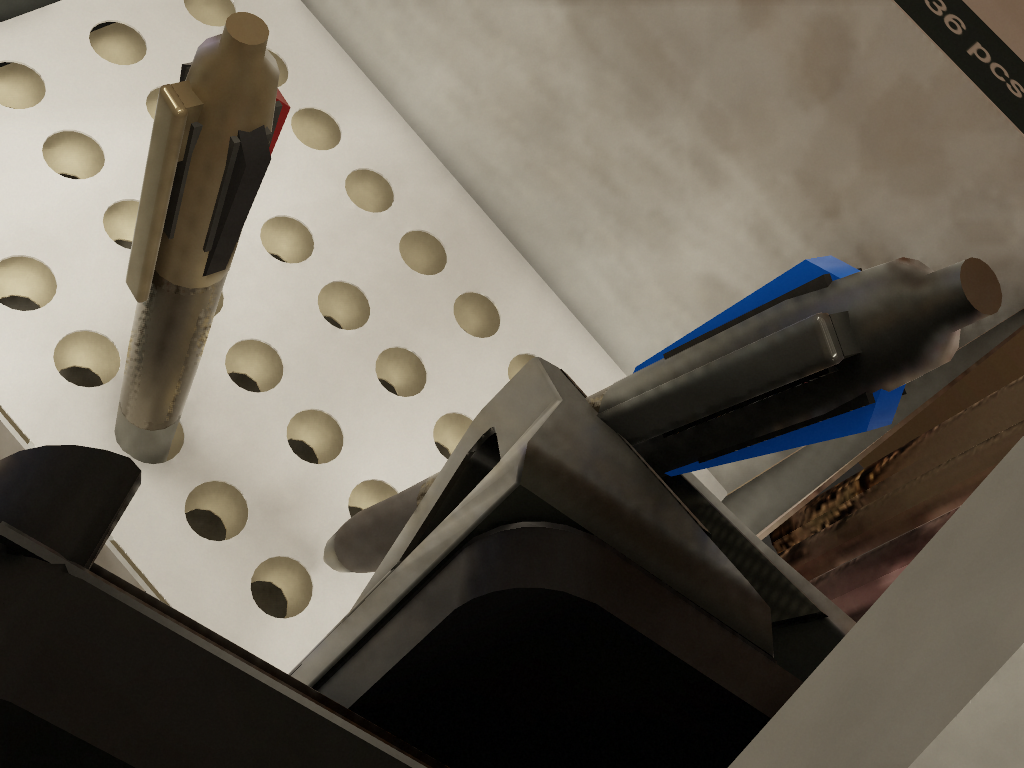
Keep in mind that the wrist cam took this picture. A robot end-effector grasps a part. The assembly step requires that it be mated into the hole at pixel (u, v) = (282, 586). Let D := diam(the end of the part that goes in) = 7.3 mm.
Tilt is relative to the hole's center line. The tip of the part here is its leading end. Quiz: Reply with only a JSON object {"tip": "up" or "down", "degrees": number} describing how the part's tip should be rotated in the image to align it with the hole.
{"tip": "down", "degrees": 7}
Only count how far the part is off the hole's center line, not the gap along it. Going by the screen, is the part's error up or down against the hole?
The error is up on the screen.
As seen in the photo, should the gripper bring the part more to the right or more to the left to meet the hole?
It should bring it more to the left.
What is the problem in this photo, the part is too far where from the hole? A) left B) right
B
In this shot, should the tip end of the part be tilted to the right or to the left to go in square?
It should be tilted to the right.
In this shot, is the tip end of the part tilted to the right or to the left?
It's tilted to the left.
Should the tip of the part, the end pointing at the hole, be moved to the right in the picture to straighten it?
Yes
